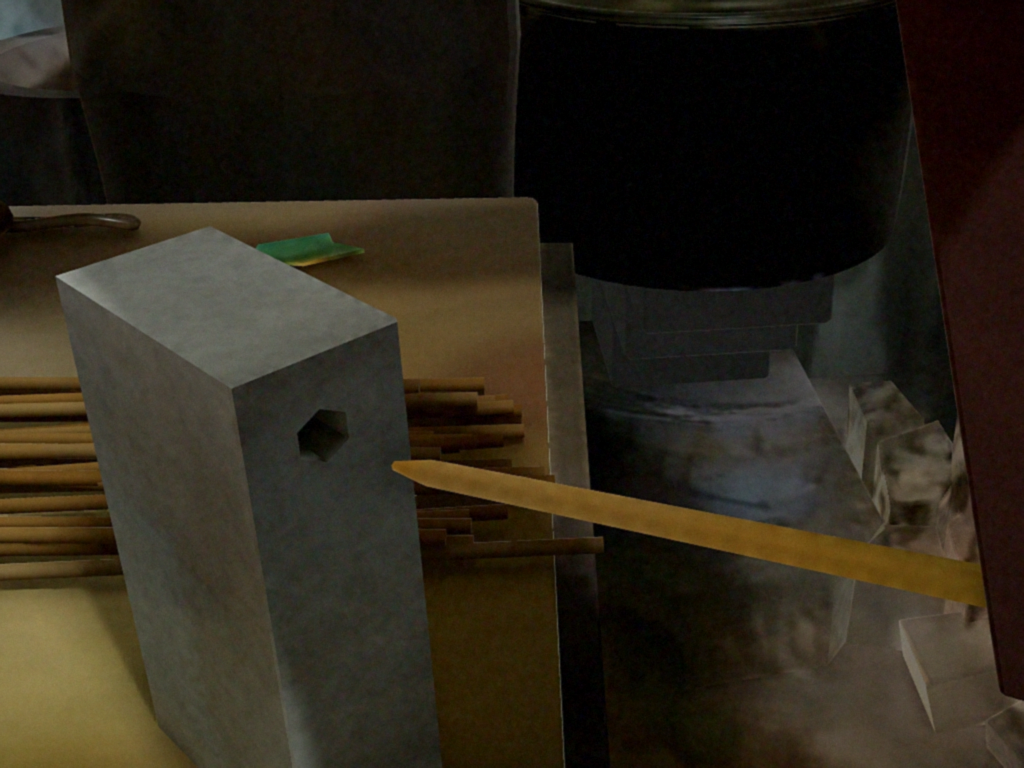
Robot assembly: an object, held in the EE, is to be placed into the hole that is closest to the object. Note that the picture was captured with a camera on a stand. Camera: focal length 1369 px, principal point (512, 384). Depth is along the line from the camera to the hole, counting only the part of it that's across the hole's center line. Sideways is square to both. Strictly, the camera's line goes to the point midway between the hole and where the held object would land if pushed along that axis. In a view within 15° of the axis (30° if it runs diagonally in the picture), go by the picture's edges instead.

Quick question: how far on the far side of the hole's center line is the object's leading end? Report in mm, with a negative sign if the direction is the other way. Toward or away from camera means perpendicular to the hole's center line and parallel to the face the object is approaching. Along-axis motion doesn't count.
1

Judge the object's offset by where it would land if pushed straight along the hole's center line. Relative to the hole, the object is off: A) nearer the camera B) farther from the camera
B

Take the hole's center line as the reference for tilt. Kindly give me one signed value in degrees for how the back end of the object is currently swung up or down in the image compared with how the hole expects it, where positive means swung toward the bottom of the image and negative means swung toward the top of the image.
-11°

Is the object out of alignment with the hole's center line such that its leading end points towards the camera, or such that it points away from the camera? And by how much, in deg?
away, 11°

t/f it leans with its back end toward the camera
true
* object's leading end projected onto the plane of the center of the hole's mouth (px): (335, 429)
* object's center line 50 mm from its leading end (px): (648, 517)
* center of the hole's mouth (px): (323, 435)
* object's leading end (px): (395, 465)
